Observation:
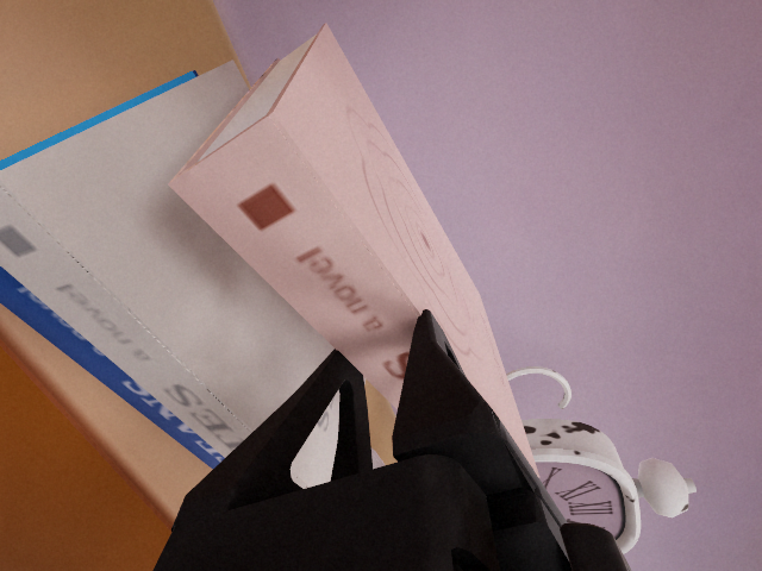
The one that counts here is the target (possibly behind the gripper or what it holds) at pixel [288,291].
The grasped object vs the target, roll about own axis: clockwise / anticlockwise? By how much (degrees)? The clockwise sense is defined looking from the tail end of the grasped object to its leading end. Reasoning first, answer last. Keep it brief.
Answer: Across its leading end, its midline runs from [240, 99] to [458, 382]
Matched to the target, that would run from [246, 94] to [460, 391]
So it's rolled about 4° anticlockwise
Answer: Anticlockwise, 4°

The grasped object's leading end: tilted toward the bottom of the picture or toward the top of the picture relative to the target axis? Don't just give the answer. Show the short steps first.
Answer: Leading end at [380, 281]
30 mm back along its center line: [426, 260]
If it were straight, that would be at [429, 270]
The difference has a component of 10.4 px toward the top of the picture
At about 1.76 px/mm, that's 10.4 / 1.76 = 5.9 mm
Its tail end leans asin(5.9 / 30) = 11° that way, so its leading end points toward the bottom of the picture
Answer: Down

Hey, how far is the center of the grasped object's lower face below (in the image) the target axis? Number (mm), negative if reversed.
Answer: 7.1

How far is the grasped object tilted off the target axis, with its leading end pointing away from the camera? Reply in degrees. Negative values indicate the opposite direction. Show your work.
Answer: If it were straight, the grasped object would be seen about 72° from end-on
It's seen about 72° from end-on
Its tail end leans 72 - 72 = 0°
Answer: 0

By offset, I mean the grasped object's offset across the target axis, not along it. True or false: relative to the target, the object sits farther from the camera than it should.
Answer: True

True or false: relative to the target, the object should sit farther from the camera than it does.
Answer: False

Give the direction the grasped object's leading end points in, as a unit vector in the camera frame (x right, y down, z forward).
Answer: [-0.86, 0.40, 0.31]

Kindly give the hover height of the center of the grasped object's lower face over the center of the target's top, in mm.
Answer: 55.0 mm

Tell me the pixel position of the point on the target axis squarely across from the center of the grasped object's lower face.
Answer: [371, 271]

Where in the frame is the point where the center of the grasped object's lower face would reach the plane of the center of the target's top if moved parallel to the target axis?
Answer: [300, 300]
